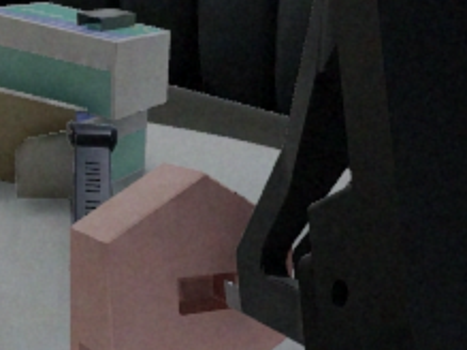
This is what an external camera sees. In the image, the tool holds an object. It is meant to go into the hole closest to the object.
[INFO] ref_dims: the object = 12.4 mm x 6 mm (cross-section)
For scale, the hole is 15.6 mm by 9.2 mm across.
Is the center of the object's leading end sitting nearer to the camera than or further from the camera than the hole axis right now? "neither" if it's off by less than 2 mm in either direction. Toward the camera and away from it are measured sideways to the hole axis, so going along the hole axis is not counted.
nearer

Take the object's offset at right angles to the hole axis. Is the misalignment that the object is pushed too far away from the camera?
No

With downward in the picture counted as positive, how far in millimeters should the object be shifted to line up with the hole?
+5.1 mm

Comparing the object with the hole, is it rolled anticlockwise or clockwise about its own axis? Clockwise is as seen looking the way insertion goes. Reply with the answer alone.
anticlockwise

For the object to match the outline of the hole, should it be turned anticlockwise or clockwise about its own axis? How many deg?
clockwise, 5.5 degrees
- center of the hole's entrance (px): (207, 293)
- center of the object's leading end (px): (250, 288)
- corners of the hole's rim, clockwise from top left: (177, 278), (235, 271), (236, 307), (178, 315)
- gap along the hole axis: 20.2 mm
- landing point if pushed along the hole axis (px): (207, 270)
